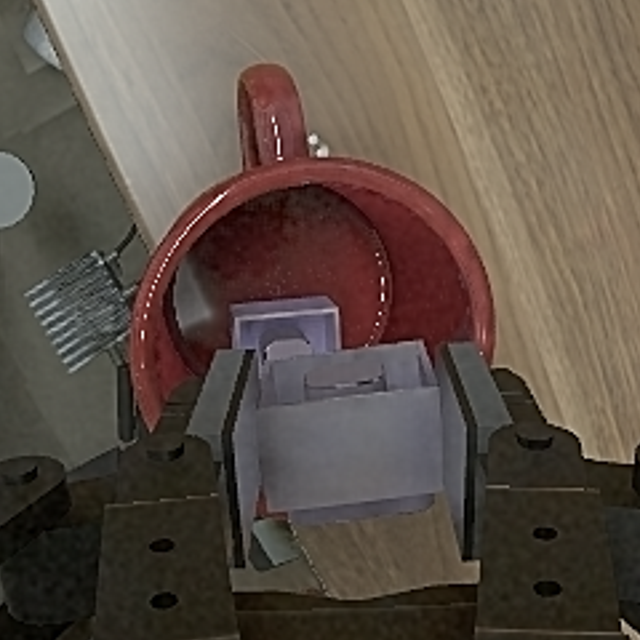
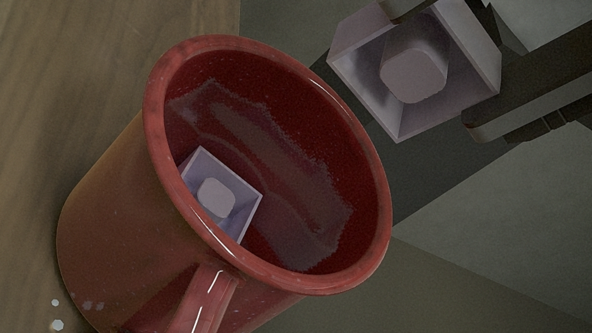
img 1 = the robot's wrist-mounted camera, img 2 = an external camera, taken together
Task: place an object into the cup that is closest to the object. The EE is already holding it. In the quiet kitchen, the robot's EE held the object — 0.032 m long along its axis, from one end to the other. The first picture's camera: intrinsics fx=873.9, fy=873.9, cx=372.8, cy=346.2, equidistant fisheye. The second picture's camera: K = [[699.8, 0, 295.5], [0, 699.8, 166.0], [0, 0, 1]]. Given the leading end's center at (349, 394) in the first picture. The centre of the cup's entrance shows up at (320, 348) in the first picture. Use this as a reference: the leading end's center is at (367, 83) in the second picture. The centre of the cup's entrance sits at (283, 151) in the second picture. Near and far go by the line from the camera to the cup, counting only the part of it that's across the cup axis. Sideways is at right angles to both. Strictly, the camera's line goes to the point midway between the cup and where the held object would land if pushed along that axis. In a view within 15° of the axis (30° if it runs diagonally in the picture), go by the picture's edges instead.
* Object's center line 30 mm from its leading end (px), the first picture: (351, 448)
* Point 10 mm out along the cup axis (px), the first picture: (328, 358)
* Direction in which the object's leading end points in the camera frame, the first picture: [-0.04, -0.25, 0.97]
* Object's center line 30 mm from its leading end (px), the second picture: (462, 32)
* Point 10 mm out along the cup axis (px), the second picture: (303, 134)
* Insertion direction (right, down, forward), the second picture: [-0.60, 0.50, 0.62]
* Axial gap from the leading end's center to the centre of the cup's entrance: 38 mm
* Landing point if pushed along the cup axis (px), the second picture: (286, 153)
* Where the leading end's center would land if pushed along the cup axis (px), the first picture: (316, 350)

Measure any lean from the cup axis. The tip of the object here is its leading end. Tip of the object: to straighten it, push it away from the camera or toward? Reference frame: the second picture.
Away

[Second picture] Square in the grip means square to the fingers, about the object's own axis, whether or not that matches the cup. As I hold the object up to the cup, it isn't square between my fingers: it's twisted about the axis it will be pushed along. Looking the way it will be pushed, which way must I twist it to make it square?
Clockwise

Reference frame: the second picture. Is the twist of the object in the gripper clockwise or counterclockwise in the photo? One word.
counterclockwise

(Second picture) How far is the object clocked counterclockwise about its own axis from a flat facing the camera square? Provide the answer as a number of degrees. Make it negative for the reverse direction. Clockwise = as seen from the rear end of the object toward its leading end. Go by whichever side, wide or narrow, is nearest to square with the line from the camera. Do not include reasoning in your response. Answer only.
26

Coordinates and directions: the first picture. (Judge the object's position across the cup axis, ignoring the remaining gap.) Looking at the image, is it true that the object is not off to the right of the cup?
Yes

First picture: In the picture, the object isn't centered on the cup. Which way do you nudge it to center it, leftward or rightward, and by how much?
Rightward, 1 mm
